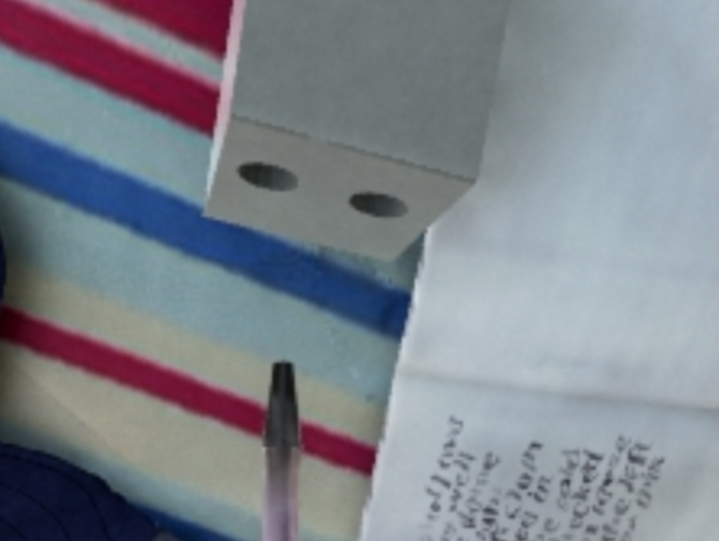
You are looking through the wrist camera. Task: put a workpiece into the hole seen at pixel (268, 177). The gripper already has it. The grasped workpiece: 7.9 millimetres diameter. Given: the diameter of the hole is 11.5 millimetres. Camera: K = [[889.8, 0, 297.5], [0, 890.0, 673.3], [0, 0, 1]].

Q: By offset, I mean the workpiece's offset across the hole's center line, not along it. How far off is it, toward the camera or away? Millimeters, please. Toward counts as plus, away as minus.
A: -6.3 mm
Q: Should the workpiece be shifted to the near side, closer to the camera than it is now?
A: Yes
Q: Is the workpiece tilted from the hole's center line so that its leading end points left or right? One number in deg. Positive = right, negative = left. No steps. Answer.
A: -9
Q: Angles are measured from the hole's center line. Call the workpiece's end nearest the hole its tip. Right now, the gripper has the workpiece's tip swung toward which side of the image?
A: Left
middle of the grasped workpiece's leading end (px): (283, 357)
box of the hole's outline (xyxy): [237, 163, 300, 190]
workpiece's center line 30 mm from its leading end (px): (280, 514)
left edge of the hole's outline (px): (237, 170)
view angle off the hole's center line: 70 deg
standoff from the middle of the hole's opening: 29.3 mm
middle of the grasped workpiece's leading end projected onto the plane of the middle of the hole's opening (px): (308, 198)
